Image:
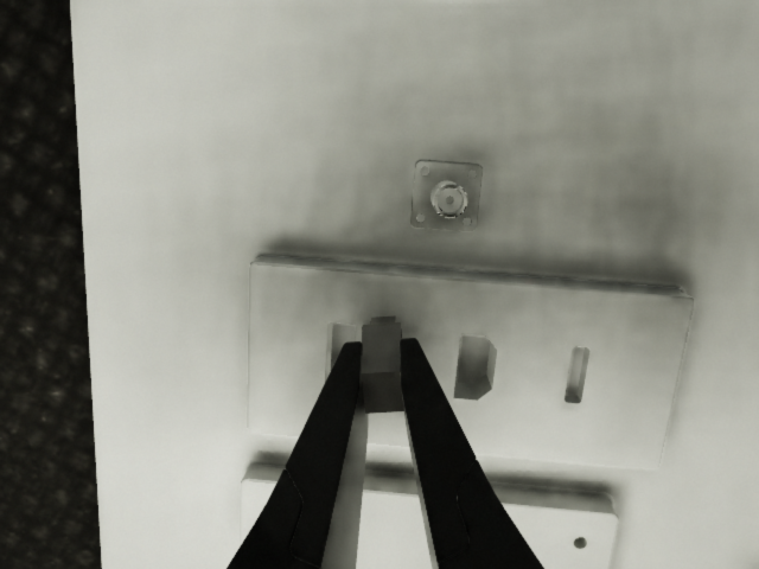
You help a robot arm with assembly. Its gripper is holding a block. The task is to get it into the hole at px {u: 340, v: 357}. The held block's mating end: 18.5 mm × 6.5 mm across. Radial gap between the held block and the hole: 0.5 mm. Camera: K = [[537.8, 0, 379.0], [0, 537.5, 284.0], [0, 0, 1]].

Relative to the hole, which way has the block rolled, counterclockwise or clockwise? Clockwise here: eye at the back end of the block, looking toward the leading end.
Counterclockwise

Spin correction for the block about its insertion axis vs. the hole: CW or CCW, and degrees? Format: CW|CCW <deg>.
CW 9

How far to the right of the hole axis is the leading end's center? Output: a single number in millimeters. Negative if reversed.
11.7

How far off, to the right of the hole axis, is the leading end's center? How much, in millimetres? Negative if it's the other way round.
11.7

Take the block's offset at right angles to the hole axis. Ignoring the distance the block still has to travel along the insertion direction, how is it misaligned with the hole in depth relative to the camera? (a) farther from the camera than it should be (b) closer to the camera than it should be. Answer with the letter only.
b

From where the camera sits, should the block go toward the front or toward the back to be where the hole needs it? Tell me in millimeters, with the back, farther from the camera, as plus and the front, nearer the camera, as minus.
+6.2 mm

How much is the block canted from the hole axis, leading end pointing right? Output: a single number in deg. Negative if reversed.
-1

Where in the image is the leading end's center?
(386, 349)

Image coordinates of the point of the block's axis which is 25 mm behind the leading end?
(383, 391)

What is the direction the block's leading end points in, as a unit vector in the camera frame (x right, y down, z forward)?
[0.04, -0.26, 0.97]

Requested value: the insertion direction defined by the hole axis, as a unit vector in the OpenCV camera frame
[0.05, -0.23, 0.97]

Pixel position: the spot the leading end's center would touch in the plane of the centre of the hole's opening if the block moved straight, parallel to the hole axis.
(386, 346)
